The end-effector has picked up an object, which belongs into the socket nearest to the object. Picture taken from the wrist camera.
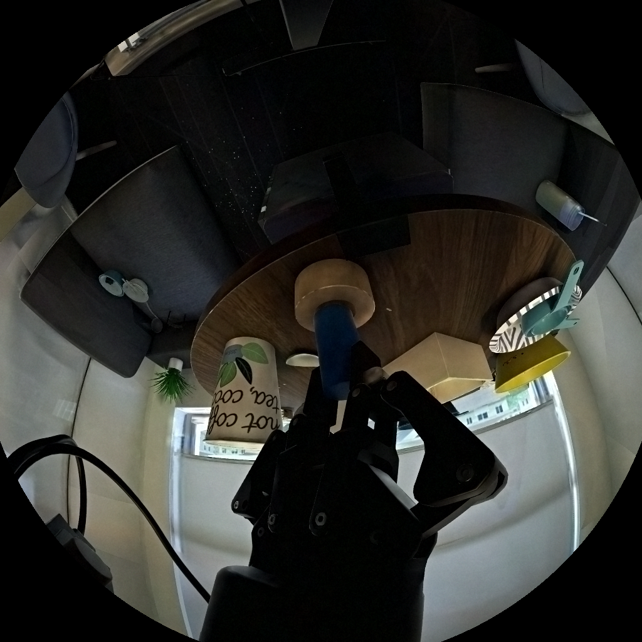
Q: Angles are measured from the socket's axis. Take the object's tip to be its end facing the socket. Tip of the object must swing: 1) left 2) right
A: 2
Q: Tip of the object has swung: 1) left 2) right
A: 1
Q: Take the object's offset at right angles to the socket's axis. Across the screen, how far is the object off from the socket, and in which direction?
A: 2.2 mm to the left
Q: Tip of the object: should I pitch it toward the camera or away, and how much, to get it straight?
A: Toward, 6°
